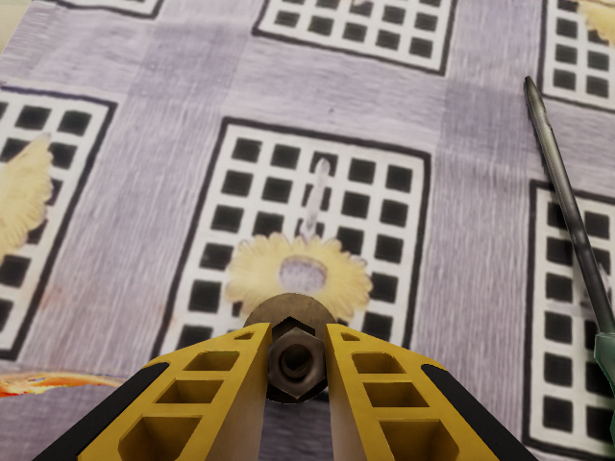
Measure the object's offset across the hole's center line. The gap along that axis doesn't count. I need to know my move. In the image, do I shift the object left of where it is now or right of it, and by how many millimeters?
Left of it, 2.5 mm

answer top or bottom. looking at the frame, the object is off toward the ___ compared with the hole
bottom

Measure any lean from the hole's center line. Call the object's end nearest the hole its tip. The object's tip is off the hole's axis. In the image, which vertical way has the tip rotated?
Down

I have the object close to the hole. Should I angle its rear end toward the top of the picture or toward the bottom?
Bottom
